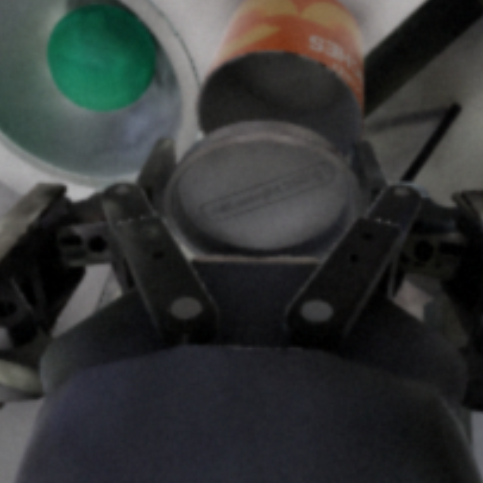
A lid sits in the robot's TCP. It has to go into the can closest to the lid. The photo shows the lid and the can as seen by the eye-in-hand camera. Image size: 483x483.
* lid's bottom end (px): (263, 192)
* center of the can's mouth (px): (278, 121)
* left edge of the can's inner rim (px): (198, 104)
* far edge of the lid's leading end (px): (251, 249)
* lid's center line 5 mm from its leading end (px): (263, 202)
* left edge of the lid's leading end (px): (174, 181)
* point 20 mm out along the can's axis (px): (270, 157)
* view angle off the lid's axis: 43.9 degrees
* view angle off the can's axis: 40.3 degrees
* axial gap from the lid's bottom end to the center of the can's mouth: 33.6 mm
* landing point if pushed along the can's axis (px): (276, 128)
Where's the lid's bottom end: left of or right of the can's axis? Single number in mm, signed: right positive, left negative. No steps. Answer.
0.0
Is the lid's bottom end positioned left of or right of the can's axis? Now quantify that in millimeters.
0.0 mm
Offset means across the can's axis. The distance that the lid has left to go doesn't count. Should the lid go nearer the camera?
Yes
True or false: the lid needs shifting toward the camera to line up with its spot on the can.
True
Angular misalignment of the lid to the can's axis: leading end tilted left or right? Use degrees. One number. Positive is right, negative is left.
-8.4
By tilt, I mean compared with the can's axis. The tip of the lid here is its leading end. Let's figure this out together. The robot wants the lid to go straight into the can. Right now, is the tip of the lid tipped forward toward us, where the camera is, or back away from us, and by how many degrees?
Back away from us, 4.9 degrees.
